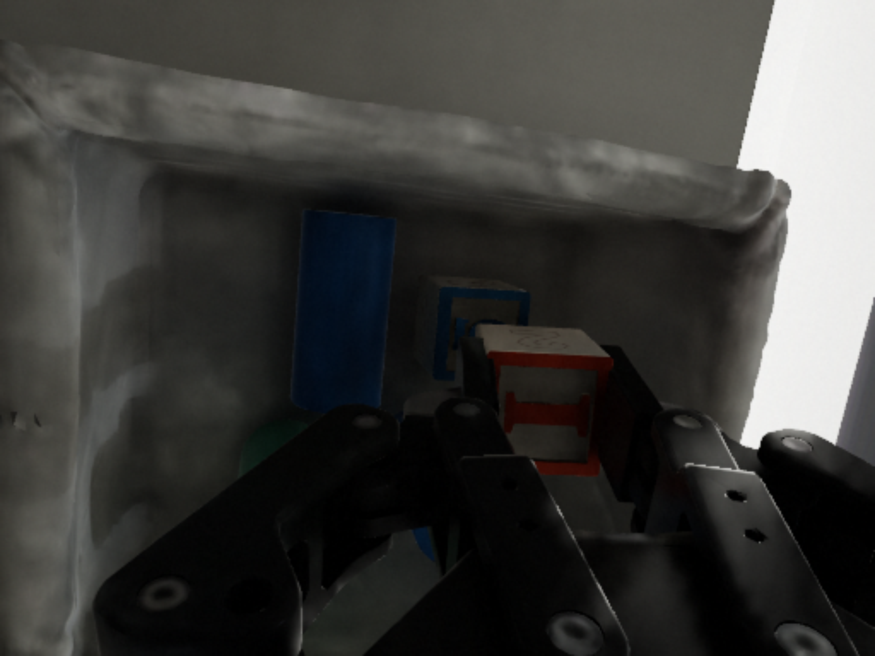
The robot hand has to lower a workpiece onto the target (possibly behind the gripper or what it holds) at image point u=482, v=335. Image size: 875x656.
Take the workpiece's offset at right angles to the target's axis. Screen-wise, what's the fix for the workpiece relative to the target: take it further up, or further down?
Take it further up on the screen.
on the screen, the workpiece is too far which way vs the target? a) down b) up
a
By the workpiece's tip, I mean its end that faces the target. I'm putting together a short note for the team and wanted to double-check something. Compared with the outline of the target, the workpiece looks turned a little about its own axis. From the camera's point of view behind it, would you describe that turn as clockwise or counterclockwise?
Counterclockwise
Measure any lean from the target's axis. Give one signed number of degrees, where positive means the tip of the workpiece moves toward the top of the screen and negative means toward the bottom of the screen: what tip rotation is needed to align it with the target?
-2
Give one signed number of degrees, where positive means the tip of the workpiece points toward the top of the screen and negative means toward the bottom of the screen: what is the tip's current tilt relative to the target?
2
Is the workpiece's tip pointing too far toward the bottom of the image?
No
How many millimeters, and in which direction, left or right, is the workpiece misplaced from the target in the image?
4 mm, right
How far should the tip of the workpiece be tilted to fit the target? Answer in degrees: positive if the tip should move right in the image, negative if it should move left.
-12°
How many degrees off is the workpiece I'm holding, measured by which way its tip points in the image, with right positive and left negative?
12°
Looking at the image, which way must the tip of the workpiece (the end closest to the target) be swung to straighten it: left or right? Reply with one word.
left
